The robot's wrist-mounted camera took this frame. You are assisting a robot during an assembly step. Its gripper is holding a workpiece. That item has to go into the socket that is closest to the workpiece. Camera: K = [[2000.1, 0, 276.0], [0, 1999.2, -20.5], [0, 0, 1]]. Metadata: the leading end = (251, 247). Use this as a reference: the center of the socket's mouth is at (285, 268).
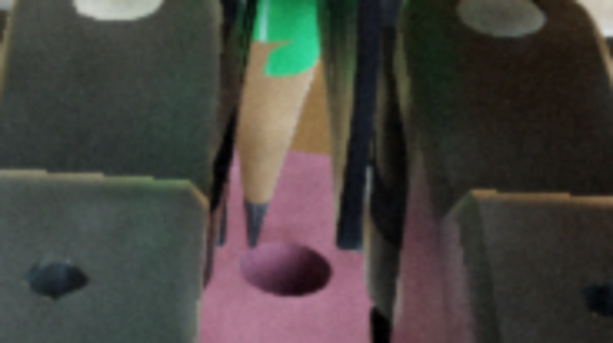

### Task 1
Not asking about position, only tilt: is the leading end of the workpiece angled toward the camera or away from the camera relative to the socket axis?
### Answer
Away

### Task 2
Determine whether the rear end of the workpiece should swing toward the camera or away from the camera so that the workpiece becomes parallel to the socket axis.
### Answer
Away

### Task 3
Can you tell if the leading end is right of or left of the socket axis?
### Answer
Left

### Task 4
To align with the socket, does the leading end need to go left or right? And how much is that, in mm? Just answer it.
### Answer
3 mm right

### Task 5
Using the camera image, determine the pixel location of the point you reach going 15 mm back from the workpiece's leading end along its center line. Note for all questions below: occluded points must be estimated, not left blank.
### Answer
(264, 111)

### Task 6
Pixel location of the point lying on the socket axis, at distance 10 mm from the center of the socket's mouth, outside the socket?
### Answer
(293, 173)

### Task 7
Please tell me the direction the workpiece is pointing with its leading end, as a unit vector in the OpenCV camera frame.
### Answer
[-0.08, 0.84, 0.54]

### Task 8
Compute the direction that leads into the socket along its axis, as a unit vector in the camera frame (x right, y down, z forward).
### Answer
[-0.07, 0.89, 0.45]

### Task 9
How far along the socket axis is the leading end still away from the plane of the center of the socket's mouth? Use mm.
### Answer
2 mm

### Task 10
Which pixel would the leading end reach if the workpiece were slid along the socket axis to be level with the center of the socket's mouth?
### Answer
(250, 265)
